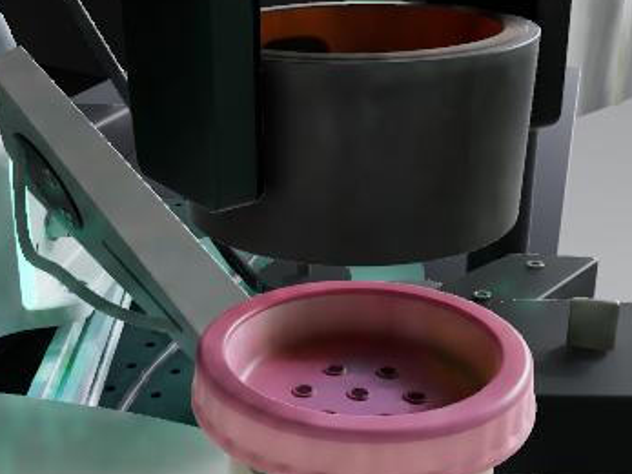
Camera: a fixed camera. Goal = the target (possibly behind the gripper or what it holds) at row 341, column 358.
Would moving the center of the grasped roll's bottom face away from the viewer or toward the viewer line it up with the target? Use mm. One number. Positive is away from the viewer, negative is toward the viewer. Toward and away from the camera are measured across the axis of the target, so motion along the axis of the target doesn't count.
-3.3
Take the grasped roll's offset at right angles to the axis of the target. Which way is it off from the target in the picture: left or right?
Left
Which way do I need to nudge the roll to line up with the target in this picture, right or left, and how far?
Right, 1.5 mm
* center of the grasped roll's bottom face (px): [348, 206]
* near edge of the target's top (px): [358, 430]
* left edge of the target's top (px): [194, 339]
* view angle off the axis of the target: 63°
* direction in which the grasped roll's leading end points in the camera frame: [0.04, 0.90, 0.44]
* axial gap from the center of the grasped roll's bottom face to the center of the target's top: 20.1 mm
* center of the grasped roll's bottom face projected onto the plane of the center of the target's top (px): [348, 331]
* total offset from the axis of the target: 3.7 mm
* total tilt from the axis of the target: 2°
